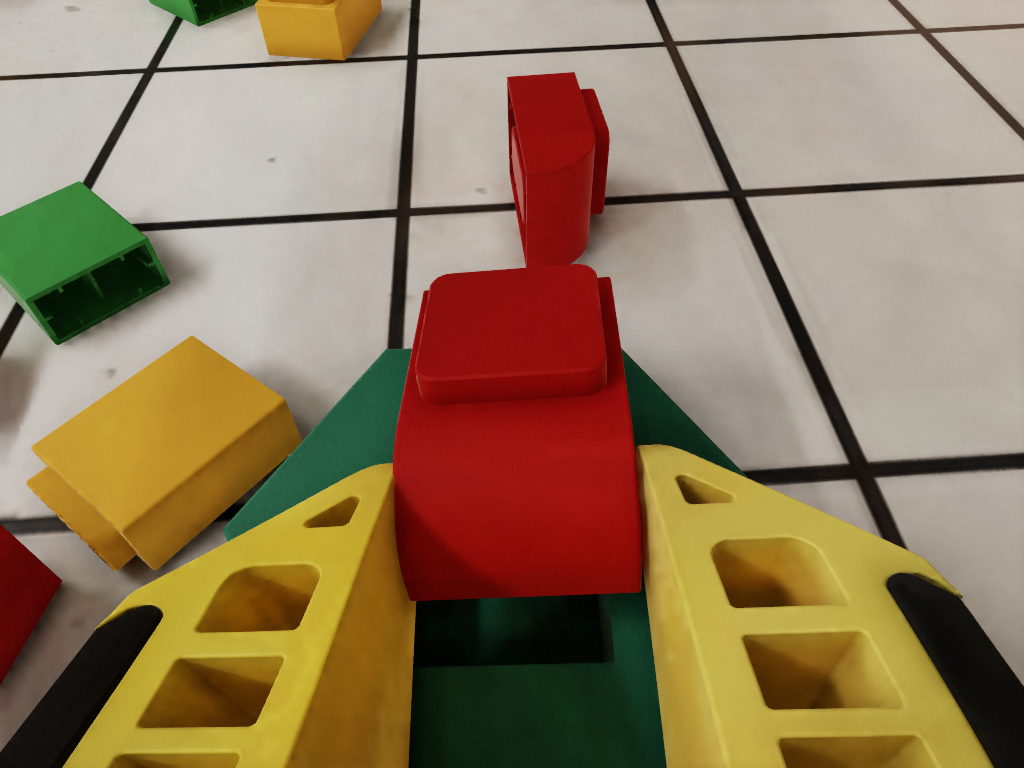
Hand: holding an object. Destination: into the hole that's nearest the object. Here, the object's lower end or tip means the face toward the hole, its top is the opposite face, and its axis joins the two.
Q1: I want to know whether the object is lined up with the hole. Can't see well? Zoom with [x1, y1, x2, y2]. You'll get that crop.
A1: [240, 148, 860, 768]
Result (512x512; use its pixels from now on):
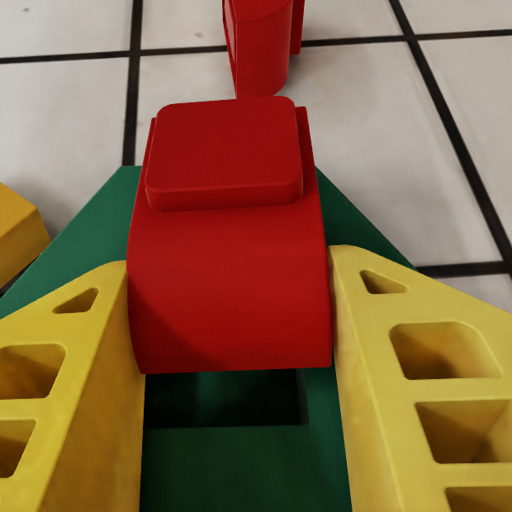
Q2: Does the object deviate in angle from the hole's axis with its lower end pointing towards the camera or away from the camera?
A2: Towards
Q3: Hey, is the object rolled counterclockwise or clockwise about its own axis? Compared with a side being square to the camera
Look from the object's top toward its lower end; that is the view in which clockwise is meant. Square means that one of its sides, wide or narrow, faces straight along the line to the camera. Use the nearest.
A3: Clockwise
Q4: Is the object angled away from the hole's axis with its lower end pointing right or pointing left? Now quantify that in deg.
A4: 4° right
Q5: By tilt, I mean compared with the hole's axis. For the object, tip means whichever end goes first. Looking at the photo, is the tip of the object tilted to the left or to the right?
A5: To the right.
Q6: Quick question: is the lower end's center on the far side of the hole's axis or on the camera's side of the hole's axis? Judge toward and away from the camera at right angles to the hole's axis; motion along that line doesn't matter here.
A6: Far side
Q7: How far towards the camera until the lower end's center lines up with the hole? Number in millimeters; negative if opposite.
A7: 3.0
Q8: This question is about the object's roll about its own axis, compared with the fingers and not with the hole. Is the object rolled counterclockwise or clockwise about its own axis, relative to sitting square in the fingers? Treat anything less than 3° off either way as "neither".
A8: neither
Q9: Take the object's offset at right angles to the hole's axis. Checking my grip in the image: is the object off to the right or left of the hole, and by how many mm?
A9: Right, 4.1 mm
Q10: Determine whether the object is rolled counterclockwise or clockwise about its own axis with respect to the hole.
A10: Clockwise
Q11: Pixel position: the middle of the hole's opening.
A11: (216, 307)
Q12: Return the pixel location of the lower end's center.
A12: (235, 262)
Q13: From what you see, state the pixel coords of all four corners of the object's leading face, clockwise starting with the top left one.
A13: (166, 188), (307, 179), (331, 366), (139, 374)
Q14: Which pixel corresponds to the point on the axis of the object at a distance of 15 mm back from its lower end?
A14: (227, 206)
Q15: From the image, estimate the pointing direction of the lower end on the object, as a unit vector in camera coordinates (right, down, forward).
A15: [0.10, 0.75, 0.65]
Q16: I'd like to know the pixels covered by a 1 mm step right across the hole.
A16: 4.9
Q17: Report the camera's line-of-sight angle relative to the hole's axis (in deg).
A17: 30
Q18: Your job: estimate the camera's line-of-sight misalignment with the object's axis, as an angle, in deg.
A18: 43
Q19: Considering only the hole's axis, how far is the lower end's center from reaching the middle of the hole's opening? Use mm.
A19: 11.3 mm
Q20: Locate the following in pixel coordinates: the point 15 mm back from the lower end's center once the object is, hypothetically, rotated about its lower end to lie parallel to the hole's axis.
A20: (234, 214)
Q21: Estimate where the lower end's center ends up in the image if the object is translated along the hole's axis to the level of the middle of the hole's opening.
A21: (235, 293)
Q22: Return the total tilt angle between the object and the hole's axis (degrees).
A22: 9
